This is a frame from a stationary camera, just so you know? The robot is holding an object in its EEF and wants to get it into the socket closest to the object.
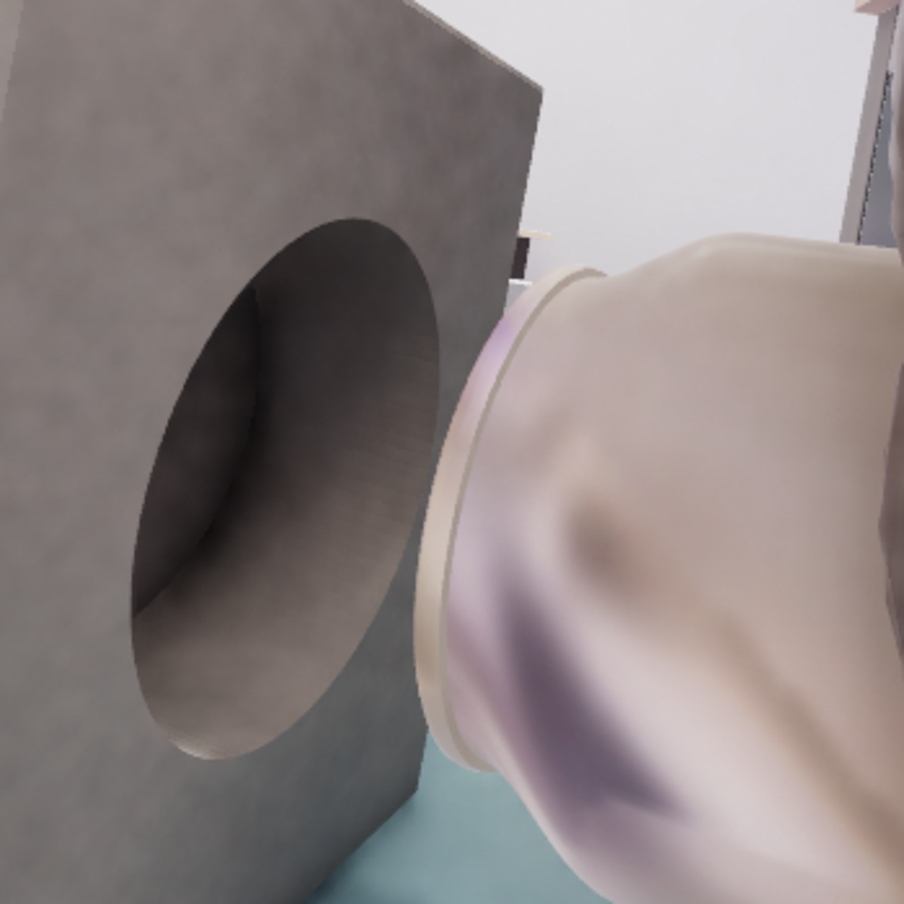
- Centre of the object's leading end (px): [535, 504]
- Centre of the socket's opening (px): [320, 479]
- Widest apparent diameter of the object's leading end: 513 px
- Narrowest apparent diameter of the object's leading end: 180 px
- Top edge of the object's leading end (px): [590, 274]
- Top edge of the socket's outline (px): [396, 233]
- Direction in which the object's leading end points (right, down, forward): [-0.89, -0.12, 0.44]
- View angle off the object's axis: 69°
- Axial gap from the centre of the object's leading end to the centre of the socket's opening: 29.5 mm
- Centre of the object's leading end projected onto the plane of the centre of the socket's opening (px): [311, 442]

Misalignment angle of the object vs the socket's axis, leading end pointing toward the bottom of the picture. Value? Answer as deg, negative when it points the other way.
1

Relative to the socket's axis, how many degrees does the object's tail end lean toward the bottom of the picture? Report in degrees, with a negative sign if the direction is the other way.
-1

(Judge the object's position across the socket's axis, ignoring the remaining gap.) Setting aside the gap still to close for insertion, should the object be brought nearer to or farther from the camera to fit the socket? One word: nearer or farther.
farther

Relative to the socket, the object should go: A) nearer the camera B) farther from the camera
B

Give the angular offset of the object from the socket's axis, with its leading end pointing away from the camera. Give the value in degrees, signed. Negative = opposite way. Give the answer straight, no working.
4

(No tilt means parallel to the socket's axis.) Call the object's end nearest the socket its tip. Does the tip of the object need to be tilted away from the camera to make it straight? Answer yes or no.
no

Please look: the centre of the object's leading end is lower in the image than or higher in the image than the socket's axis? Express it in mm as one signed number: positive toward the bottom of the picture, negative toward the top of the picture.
-4.0

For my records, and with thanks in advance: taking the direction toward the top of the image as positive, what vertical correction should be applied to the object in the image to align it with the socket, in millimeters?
-4.0 mm
